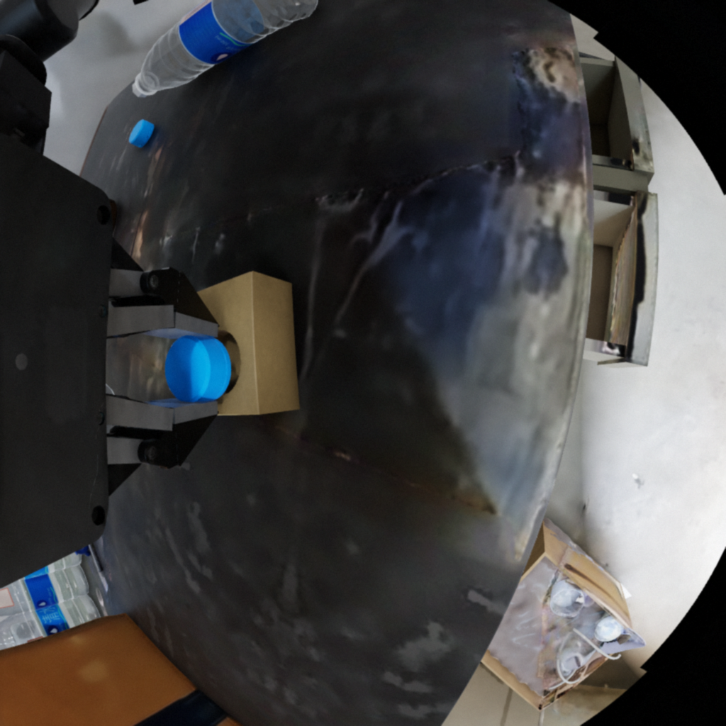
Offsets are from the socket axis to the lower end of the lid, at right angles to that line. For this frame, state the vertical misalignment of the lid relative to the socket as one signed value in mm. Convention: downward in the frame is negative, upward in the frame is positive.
-3.0 mm
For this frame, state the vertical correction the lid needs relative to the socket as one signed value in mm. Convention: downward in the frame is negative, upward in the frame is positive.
+3.0 mm
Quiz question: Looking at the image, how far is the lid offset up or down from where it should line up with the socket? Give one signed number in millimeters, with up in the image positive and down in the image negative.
-3.0 mm
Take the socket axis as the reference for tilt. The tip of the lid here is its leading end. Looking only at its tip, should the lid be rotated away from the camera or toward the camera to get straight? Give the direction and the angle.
Toward the camera, 9°
